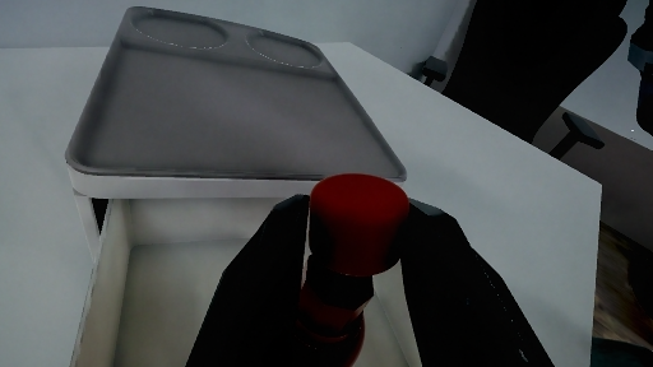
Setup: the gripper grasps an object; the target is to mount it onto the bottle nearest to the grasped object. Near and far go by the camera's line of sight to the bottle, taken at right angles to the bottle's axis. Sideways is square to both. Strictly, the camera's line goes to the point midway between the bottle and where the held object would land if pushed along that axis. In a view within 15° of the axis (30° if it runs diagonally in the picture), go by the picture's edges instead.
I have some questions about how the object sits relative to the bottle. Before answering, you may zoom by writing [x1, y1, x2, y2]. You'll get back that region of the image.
[240, 137, 470, 367]
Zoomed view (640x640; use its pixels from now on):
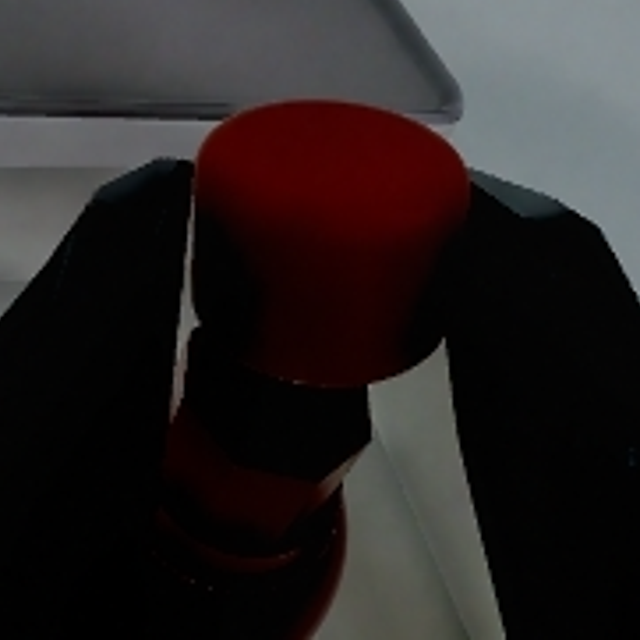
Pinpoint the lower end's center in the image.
[318, 298]
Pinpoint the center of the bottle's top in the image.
[280, 382]
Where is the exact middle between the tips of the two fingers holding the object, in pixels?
[321, 178]
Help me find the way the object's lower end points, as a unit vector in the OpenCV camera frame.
[-0.04, 0.90, 0.43]
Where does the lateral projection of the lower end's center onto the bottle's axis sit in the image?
[306, 335]
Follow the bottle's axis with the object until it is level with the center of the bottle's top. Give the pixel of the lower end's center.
[292, 346]
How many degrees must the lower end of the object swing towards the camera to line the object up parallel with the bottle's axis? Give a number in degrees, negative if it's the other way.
-7
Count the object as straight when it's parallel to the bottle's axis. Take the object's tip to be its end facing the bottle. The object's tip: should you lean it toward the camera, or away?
away
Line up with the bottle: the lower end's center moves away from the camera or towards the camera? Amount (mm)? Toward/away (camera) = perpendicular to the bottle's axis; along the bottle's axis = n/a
5.9 mm towards
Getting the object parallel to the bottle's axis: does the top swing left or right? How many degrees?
19° right
